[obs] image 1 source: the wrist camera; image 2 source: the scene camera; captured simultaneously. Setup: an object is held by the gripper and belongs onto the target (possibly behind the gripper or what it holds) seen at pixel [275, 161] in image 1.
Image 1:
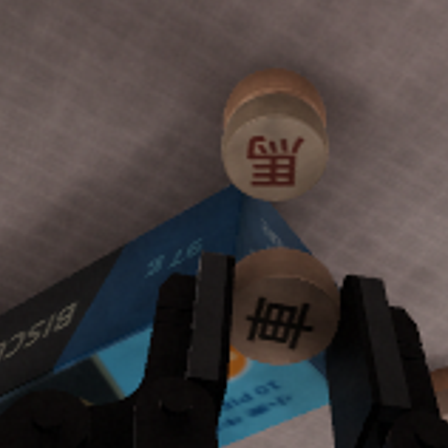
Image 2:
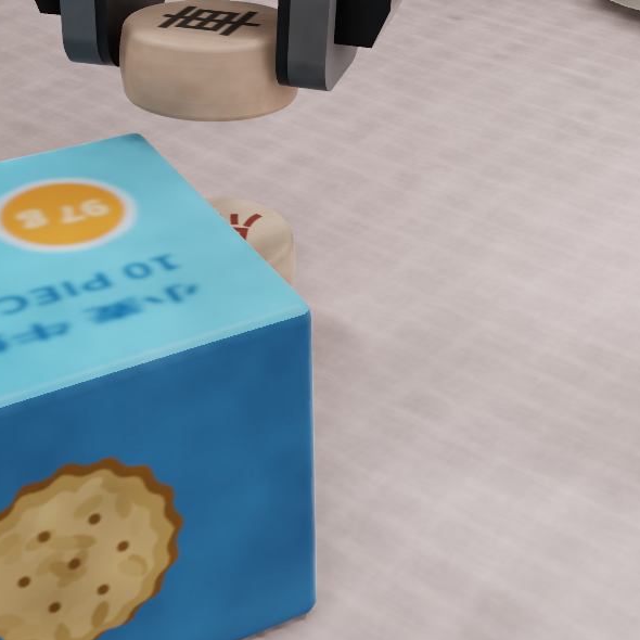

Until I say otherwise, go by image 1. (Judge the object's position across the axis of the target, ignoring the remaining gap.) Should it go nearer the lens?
Yes
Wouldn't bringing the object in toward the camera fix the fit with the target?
Yes
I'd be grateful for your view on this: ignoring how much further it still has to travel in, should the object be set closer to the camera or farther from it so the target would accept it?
closer
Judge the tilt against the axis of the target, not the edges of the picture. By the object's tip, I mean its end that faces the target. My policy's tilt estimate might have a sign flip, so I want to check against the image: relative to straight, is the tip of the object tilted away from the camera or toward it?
The tip is tilted away from the camera.
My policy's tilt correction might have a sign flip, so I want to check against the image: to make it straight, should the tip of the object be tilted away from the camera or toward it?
The tip should be tilted toward the camera.
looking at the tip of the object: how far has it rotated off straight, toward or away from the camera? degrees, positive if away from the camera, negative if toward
+7°
